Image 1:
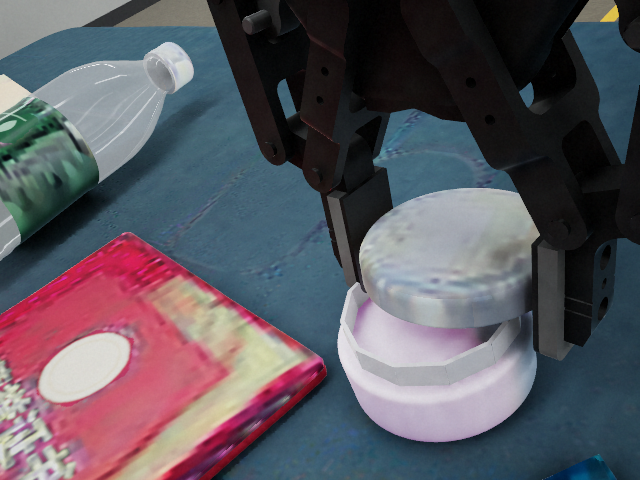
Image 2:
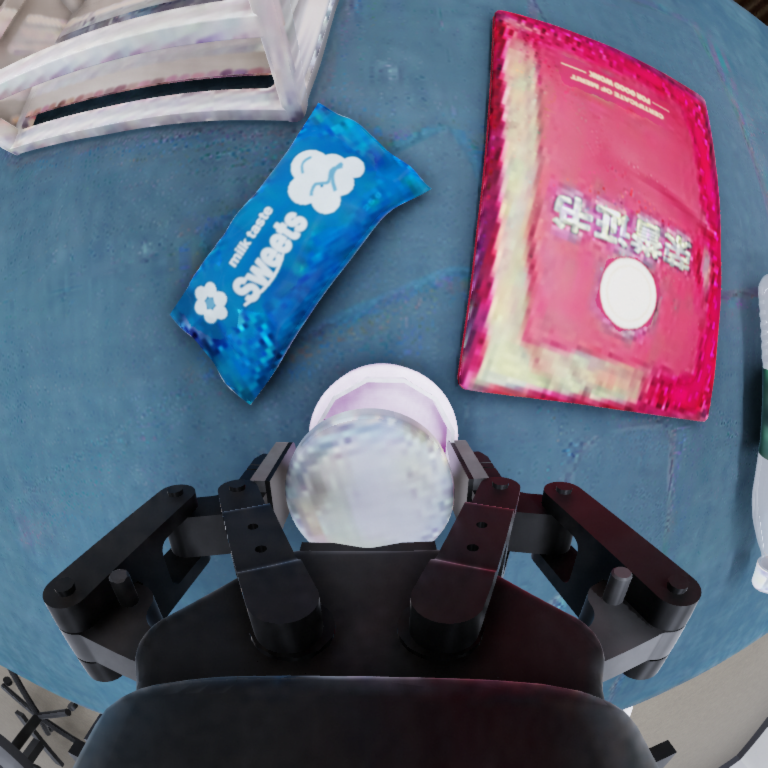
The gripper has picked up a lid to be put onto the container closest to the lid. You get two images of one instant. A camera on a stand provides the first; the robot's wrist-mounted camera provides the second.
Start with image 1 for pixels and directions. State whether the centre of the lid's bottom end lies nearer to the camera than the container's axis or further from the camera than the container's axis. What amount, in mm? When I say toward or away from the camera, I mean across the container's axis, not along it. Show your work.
Image 1: leading end at (461, 264), container at (426, 300)
Image 2: leading end at (370, 486), container at (384, 448)
Let g be the gap along the axis, d the offset away from image 1's camera, and s the offset to the right in image 1
s ≈ 12.5 mm
In image 1 it looks 7.8 mm out along the axis: 0.75 g + 0.66 d - 0.03 s = 7.8
In image 2 it looks 12.9 mm out along the axis: 0.27 g + 0.81 d + 0.52 s = 12.9
Solving: g = 5.6 mm, d = 6.0 mm
Answer: Further, 6.0 mm

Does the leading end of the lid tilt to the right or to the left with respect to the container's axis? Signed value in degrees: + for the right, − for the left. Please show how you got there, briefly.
Leading end at (461, 264)
10 mm back along its center line: (458, 236)
If it were straight, that would be at (456, 238)
The difference has a component of 3.1 px to the right
At about 3.48 px/mm, that's 3.1 / 3.48 = 0.9 mm
Its rear end leans asin(0.9 / 10) = 5° that way, so its leading end points to the left
Answer: -5

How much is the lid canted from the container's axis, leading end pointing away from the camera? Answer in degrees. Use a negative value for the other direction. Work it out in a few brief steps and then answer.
If it were straight, the lid would be seen about 51° from end-on
It's seen about 56° from end-on
Its rear end leans 56 - 51 = 5° further from the camera, so its leading end points nearer to the camera
Answer: -5

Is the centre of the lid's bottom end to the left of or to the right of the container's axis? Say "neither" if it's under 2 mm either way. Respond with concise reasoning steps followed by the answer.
Leading end at (461, 264), container at (426, 300)
Gap along the axis ≈ 5.5 mm
Pushed straight on, it lands at (464, 278)
Its miss has a component of 41.9 px to the right
Scale that way ≈ 3.34 px/mm
Offset = 41.9 / 3.34 = 12.5 mm
Answer: Right
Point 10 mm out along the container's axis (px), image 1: (420, 275)
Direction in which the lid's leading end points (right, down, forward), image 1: [0.20, 0.84, 0.51]
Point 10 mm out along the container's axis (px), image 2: (385, 456)
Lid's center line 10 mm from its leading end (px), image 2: (369, 499)
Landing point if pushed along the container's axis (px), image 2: (369, 481)
